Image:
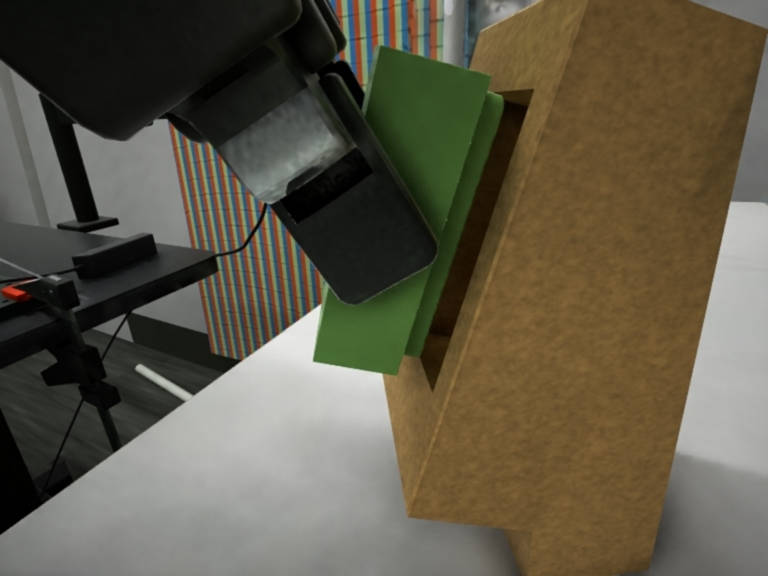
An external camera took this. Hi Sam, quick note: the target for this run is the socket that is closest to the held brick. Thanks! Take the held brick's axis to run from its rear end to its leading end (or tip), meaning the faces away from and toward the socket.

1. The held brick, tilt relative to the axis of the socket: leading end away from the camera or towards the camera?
towards
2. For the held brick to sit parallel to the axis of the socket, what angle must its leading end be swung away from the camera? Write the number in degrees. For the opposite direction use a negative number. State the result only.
1.6
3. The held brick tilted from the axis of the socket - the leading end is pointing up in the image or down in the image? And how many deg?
0.6° up
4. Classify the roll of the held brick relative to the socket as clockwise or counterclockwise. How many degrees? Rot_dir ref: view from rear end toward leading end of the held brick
6.8° clockwise
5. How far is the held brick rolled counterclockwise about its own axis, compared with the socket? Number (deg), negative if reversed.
-6.8
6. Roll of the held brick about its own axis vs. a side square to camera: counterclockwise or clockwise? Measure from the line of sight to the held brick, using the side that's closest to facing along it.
clockwise
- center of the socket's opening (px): (457, 237)
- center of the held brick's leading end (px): (446, 226)
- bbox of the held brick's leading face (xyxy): [408, 86, 508, 363]
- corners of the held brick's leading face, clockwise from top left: (475, 86), (508, 98), (418, 363), (408, 306)
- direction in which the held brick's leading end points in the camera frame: [0.97, 0.19, 0.15]
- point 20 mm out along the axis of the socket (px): (374, 218)
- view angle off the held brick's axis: 75.7°
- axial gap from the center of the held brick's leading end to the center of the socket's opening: 4 mm
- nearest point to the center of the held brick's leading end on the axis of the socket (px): (443, 234)
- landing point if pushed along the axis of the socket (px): (461, 229)
